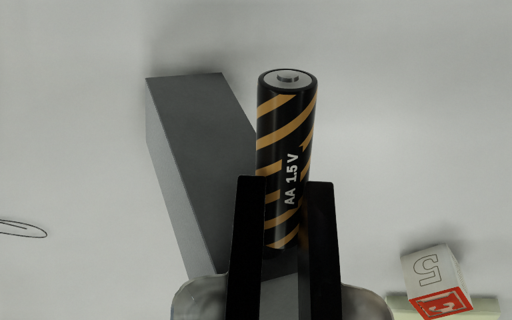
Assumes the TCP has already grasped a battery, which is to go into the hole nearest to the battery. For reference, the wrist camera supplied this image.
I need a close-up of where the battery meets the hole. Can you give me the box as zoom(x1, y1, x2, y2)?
zoom(190, 100, 410, 320)
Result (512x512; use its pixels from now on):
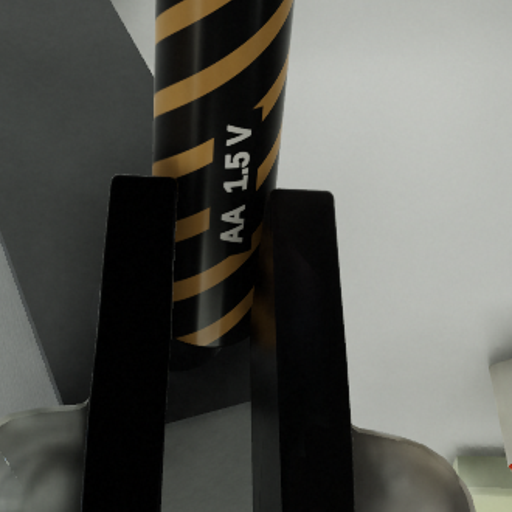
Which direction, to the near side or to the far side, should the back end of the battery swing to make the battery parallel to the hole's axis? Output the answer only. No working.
near side
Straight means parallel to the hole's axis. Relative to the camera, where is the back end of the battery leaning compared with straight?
Away from the camera
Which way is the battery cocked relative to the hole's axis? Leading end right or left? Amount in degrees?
11° right
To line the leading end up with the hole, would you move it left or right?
left
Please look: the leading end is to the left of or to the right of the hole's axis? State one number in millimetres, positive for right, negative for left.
4.7
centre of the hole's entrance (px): [165, 317]
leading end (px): [206, 310]
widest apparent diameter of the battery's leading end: 113 px
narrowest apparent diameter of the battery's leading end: 78 px
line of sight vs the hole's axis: 38°
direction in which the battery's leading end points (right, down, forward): [-0.01, 0.84, 0.55]
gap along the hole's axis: 3.1 mm
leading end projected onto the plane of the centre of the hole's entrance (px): [202, 325]
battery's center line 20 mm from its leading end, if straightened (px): [241, 204]
